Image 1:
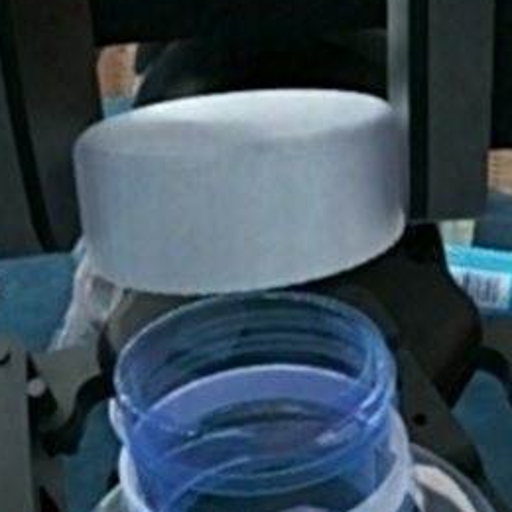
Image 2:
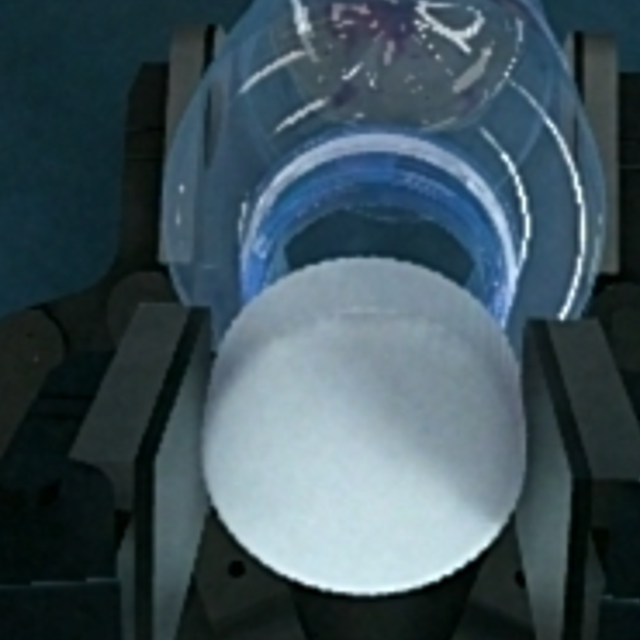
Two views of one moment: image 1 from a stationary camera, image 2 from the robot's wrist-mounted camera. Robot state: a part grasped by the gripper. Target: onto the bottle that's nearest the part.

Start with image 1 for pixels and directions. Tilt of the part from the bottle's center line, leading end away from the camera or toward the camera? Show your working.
Leading end at (244, 233)
10 mm back along its center line: (236, 133)
If it were straight, that would be at (237, 135)
The difference has a component of 2.5 px away from the camera
At about 2.87 px/mm, that's 2.5 / 2.87 = 0.9 mm
Its rear end leans asin(0.9 / 10) = 5° that way, so its leading end points toward the camera
Final answer: Toward
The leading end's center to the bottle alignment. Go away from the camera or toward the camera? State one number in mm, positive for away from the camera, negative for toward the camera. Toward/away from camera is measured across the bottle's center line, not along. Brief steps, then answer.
Image 1: leading end at (244, 233), bottle at (248, 353)
Image 2: leading end at (366, 397), bottle at (374, 311)
Let g be the gap along the axis, d the offset away from image 1's camera, and s the offset to the right in image 1
s ≈ 0.9 mm
In image 1 it looks 11.7 mm out along the axis: 0.86 g + 0.51 d = 11.7
In image 2 it looks 8.6 mm out along the axis: 0.37 g + 0.91 d + 0.16 s = 8.6
Solving: g = 10.7 mm, d = 5.0 mm
Final answer: -5.0
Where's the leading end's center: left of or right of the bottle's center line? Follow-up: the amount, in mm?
Right, 0.9 mm
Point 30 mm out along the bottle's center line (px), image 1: (221, 48)
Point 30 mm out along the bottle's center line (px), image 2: (362, 438)
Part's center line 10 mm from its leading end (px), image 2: (363, 450)
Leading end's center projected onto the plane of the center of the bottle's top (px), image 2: (369, 355)
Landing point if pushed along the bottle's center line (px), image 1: (254, 328)
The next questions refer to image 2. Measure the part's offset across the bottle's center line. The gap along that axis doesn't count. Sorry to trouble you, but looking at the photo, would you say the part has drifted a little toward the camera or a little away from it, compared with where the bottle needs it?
away
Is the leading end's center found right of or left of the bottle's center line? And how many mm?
0.0 mm
